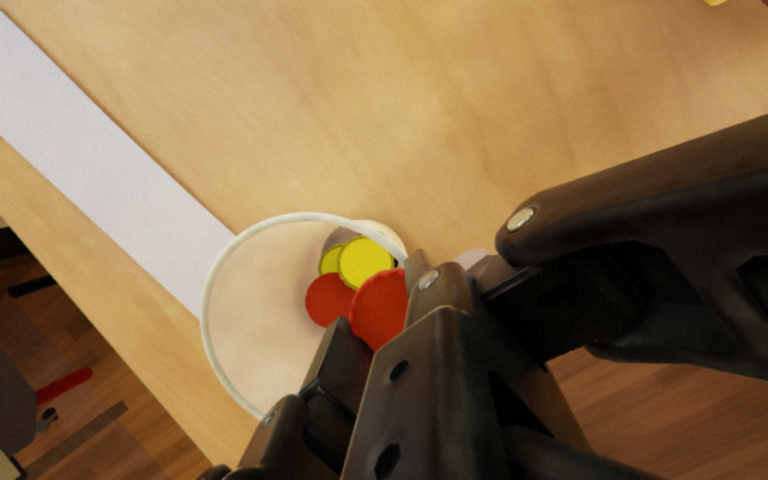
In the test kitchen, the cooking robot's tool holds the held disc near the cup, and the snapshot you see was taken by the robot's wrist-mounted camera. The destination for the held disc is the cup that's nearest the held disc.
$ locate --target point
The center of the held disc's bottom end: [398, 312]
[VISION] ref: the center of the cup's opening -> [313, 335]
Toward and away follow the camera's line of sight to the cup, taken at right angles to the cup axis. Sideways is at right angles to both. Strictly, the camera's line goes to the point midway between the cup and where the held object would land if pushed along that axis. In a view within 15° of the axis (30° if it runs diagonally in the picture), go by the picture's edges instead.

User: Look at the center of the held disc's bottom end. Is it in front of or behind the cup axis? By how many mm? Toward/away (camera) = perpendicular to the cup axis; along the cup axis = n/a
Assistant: in front, 23 mm
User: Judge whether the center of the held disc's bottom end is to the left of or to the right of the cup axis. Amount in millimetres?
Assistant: right, 23 mm
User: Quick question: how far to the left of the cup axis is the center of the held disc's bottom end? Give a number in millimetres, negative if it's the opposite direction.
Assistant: -23
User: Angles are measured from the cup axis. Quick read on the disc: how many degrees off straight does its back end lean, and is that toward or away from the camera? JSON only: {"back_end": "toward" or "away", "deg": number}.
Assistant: {"back_end": "toward", "deg": 3}
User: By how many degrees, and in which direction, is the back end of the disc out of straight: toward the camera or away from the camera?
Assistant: 3°, toward the camera
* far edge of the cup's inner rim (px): [274, 424]
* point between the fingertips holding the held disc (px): [393, 308]
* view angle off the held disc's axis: 22 deg
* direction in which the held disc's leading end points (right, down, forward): [0.04, -0.17, 0.99]
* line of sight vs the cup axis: 33 deg
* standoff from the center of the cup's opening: 1 mm
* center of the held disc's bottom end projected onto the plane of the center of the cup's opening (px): [398, 310]
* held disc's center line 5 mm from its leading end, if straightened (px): [396, 318]
